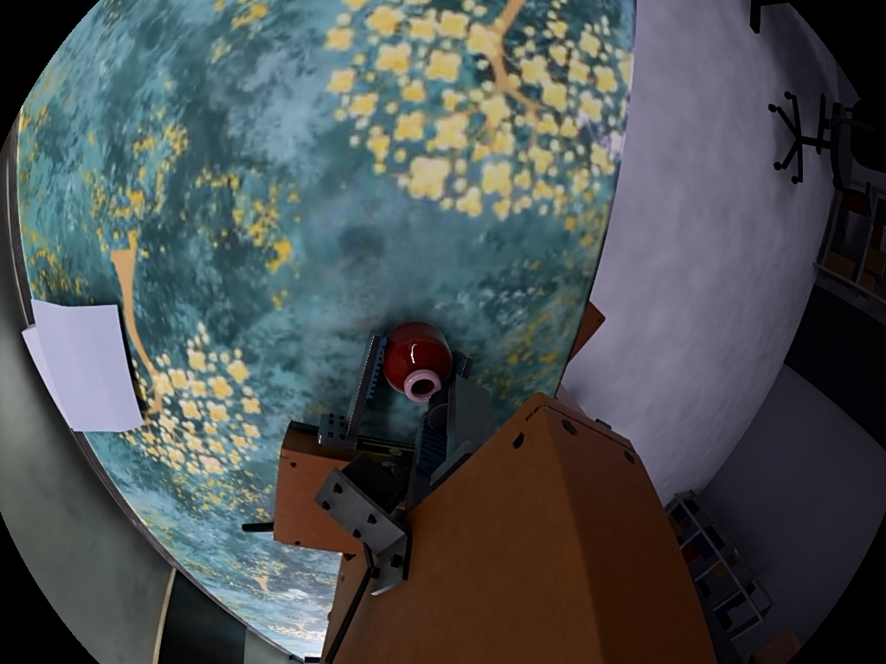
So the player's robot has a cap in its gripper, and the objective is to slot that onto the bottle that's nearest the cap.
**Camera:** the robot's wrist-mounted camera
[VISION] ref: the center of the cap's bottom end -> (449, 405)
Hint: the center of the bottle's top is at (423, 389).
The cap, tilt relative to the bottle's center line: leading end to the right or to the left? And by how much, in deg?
right, 15.1°
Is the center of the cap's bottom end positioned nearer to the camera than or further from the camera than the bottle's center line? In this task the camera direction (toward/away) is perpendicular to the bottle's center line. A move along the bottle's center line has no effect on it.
further
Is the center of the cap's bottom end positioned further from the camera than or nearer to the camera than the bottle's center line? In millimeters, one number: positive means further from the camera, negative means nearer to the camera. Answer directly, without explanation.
+10.9
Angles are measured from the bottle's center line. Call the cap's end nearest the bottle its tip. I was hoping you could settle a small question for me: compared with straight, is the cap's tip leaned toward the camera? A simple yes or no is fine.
No
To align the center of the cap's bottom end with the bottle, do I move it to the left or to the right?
left
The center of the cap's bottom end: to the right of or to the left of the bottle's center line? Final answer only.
right
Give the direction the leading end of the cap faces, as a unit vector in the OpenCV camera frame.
[0.08, -0.45, 0.89]
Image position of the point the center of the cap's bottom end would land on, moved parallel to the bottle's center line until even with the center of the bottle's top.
(447, 397)
